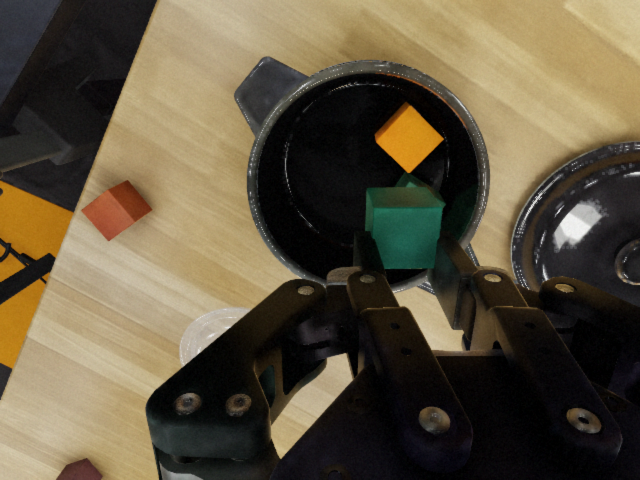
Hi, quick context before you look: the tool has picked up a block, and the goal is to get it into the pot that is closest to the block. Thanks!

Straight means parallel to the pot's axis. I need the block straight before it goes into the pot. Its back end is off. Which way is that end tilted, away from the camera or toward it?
Away from the camera.
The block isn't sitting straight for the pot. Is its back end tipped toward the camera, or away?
Away
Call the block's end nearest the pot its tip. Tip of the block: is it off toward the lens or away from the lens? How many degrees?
Toward the lens, 3°
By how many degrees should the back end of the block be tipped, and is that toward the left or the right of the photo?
5°, toward the left.
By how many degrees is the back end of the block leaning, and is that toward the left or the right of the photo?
5°, toward the right.
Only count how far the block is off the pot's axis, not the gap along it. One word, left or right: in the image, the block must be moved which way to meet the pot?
left
